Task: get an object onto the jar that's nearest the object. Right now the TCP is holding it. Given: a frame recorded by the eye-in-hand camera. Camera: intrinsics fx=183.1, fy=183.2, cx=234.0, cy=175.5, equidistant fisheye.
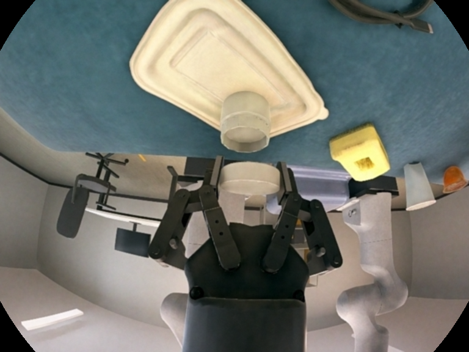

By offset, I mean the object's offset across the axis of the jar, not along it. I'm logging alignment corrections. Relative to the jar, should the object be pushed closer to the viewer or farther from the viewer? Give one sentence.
It should be pushed closer to the viewer.
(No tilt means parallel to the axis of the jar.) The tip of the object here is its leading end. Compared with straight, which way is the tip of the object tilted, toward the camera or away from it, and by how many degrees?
Toward the camera, 4°
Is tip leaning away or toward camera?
toward
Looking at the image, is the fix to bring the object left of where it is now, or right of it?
The fix is to bring it left.
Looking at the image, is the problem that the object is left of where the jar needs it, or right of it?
It's right of it.
